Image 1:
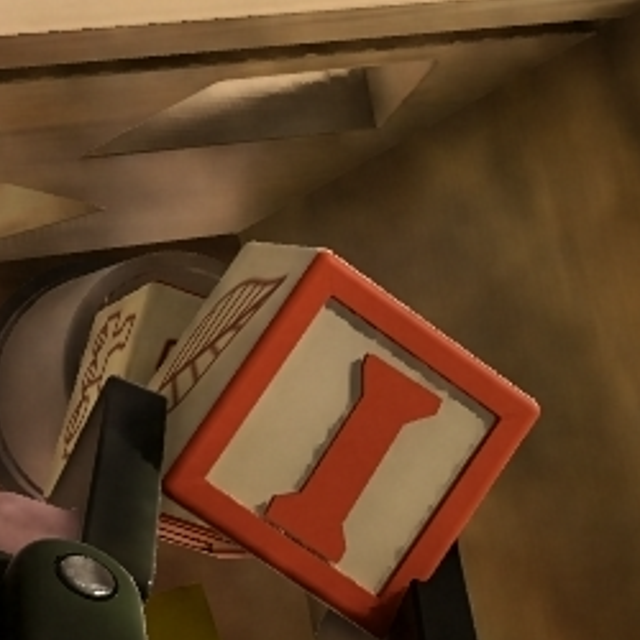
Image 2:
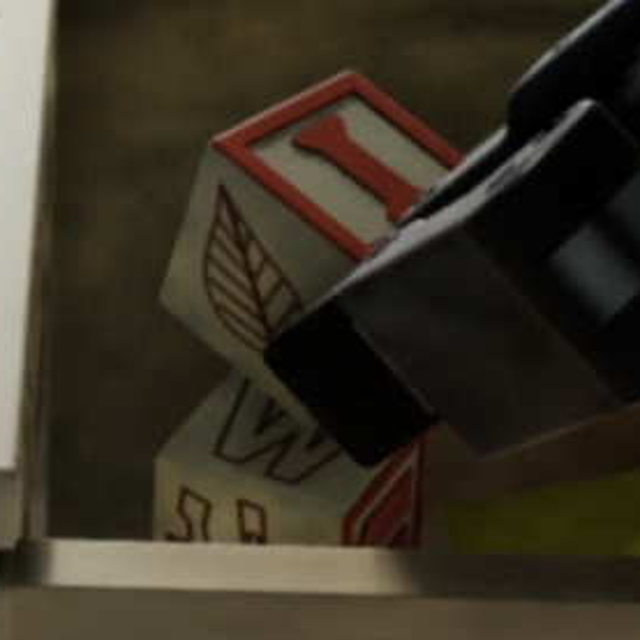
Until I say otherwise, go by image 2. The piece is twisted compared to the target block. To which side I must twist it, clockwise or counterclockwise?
Counterclockwise
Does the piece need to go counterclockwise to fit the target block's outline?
Yes
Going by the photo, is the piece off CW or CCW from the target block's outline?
It's off 16° CW.
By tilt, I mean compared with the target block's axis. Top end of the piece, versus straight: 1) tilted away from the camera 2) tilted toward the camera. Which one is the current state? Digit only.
2
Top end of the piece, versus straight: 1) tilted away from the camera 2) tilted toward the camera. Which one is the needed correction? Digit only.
1
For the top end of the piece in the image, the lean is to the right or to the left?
right
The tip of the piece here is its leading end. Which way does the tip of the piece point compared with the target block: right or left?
Left
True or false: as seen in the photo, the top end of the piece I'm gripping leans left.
False
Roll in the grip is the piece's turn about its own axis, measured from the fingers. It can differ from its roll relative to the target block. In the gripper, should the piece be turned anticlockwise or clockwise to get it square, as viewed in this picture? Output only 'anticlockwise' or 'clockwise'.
anticlockwise
